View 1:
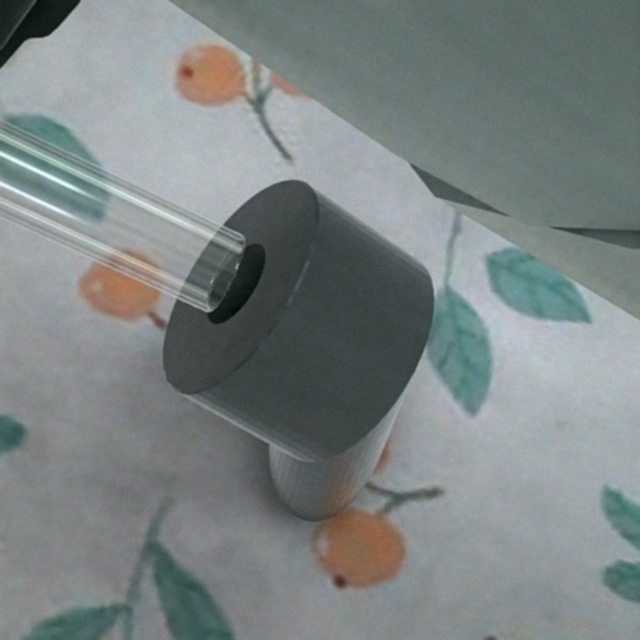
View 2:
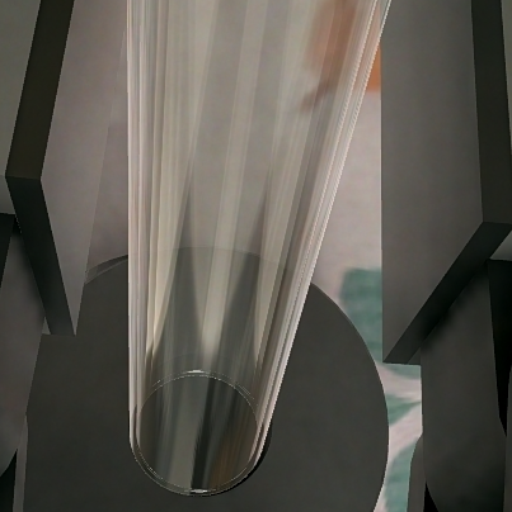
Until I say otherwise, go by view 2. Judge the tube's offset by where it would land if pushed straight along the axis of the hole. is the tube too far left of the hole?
yes
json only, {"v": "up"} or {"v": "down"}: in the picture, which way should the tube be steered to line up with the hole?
{"v": "up"}
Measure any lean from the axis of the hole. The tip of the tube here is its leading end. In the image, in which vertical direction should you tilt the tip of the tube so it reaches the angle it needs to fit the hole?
Up
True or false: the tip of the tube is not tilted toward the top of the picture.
True
